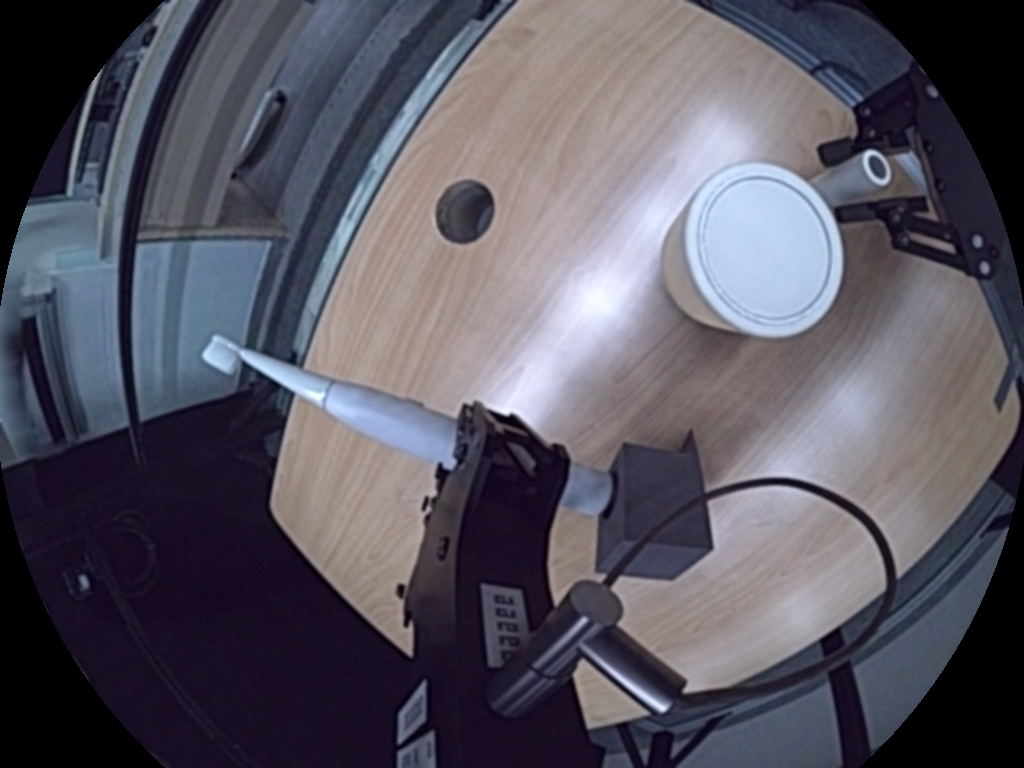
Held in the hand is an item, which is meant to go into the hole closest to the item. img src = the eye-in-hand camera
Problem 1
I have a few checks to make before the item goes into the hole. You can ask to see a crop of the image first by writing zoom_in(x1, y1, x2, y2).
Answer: zoom_in(540, 450, 640, 550)
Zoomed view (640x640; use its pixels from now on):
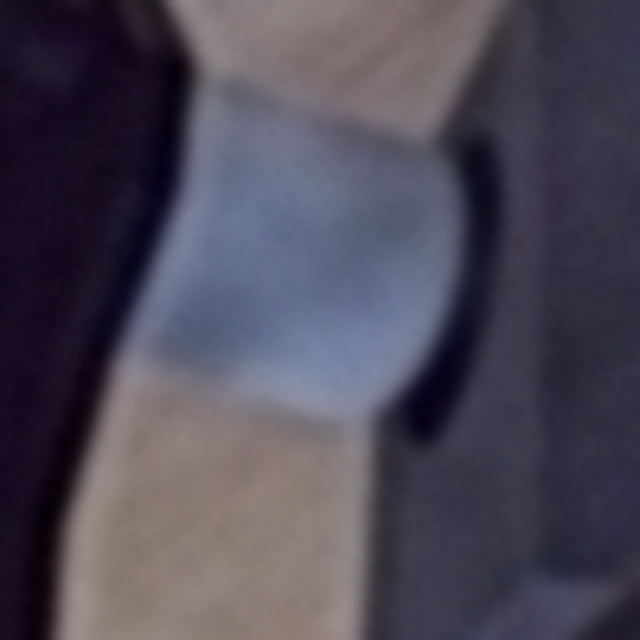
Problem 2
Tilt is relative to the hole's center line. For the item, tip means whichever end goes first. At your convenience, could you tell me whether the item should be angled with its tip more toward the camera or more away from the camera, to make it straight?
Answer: Toward
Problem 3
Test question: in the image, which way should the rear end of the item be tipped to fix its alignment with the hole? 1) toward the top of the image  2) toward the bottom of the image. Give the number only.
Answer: 2
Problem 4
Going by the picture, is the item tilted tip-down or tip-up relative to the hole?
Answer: tip-down
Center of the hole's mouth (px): (449, 289)
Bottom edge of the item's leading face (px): (344, 421)
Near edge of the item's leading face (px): (458, 297)
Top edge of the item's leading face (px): (429, 141)
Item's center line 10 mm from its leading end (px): (283, 249)
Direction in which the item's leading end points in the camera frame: [0.92, 0.36, 0.15]
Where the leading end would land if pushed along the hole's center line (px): (436, 289)
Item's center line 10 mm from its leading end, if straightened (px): (271, 259)
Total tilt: 16°
